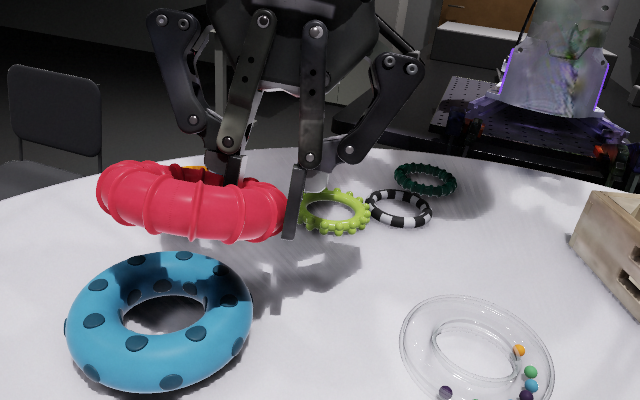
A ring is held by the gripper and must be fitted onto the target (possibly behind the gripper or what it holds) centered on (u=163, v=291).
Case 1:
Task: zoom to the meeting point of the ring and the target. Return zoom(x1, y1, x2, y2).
zoom(30, 60, 350, 380)
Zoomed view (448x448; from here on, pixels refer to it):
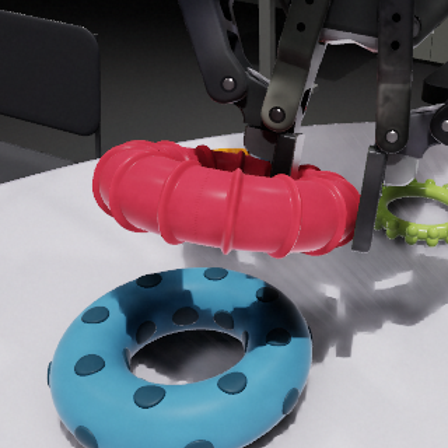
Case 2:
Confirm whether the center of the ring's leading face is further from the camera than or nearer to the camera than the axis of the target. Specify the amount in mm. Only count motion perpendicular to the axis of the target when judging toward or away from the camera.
Further, 9.4 mm
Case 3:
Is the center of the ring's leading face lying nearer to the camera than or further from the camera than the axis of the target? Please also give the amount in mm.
Further, 9.4 mm
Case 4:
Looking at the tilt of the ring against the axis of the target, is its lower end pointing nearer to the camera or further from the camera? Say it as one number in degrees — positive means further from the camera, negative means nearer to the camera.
-19.6
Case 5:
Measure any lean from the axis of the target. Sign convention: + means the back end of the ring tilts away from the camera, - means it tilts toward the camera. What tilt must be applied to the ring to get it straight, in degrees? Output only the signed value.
-19.6
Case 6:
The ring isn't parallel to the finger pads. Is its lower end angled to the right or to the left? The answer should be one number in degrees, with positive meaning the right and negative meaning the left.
-0.1
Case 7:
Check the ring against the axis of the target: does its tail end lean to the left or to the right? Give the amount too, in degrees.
Right, 11.0 degrees
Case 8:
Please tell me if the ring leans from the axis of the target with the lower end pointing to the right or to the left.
Left
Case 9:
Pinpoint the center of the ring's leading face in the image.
(229, 231)
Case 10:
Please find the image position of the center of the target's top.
(186, 324)
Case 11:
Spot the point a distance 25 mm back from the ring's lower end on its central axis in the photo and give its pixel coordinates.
(239, 166)
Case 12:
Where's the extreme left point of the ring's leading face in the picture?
(110, 216)
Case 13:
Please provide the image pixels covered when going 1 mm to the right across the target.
2.8
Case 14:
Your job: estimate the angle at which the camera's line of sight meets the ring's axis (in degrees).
78.0 degrees
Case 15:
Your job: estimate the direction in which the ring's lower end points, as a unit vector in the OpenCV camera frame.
[-0.19, 0.98, 0.11]
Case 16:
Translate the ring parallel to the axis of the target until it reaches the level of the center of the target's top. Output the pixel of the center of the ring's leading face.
(231, 304)
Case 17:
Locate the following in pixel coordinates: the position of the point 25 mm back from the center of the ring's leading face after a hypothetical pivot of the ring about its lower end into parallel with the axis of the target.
(227, 172)
